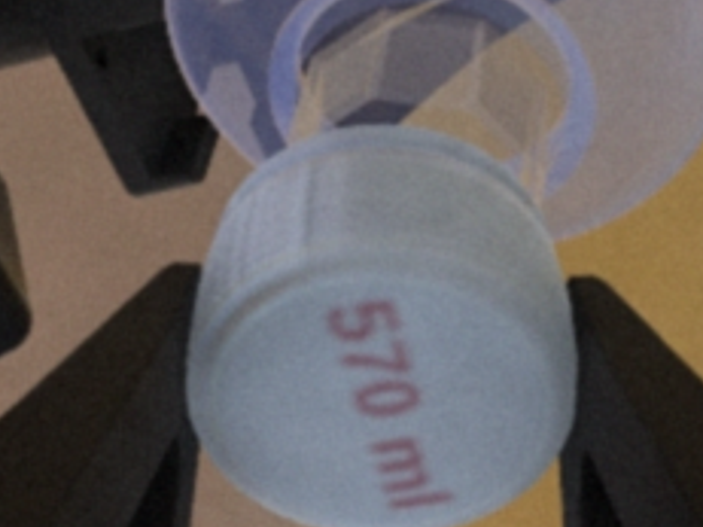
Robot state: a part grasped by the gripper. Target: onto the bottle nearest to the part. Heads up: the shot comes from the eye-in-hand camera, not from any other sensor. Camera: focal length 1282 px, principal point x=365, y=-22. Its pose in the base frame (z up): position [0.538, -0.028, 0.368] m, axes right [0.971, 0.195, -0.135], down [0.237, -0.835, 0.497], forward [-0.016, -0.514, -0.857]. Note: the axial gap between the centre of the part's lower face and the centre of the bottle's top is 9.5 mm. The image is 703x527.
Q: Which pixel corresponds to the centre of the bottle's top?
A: x=411, y=198
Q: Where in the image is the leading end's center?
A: x=382, y=262
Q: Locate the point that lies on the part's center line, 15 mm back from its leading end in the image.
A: x=381, y=378
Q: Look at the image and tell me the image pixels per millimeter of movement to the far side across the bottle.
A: 7.7
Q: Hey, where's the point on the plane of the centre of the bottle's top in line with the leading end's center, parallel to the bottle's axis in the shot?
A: x=394, y=197
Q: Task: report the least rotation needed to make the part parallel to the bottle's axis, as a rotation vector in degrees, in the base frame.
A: [4, -6, 0]
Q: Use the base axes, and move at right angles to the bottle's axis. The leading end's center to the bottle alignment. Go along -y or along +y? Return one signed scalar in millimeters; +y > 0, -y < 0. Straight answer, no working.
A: 0
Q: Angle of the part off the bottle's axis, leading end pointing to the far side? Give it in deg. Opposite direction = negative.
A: 4
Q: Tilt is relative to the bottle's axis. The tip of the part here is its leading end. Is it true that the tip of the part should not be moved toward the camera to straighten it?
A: No
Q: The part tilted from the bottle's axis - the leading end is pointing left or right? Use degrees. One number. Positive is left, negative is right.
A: 6
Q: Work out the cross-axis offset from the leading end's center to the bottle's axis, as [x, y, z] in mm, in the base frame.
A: [1.7, 0.4, 0.0]
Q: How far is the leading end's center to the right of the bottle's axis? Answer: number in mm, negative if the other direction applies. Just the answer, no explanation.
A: -2
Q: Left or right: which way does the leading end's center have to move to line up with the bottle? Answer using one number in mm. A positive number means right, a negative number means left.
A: 2
